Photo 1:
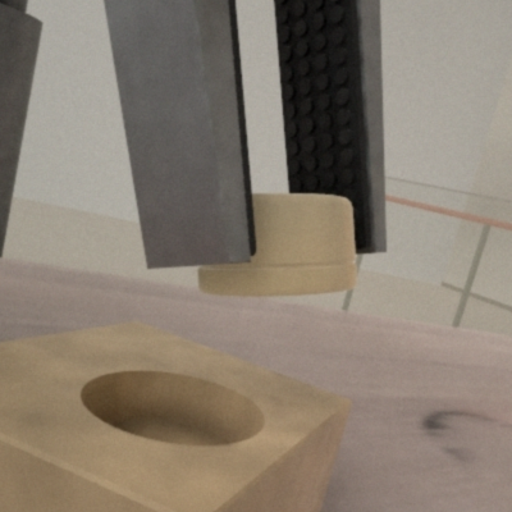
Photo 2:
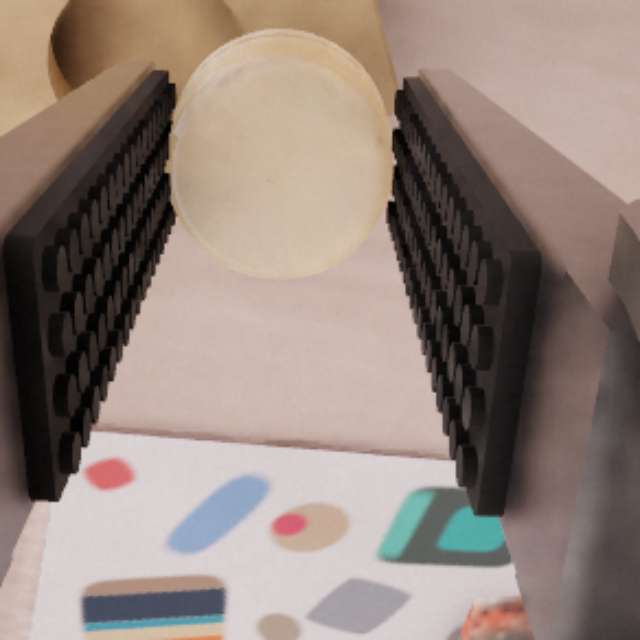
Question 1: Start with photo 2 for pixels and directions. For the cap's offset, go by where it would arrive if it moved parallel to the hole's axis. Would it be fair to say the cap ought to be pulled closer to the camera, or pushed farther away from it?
pulled

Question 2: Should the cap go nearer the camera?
Yes

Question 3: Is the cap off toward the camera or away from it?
away

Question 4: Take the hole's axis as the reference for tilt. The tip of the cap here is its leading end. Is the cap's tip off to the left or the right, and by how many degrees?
The right, 6°

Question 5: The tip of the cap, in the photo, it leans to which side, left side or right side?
right

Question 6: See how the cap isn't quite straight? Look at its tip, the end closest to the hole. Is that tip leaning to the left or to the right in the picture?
Right

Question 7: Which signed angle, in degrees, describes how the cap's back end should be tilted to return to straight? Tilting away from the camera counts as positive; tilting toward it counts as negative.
+16°

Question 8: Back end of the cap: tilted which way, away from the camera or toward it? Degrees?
Toward the camera, 16°

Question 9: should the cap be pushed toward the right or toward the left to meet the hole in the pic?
toward the left
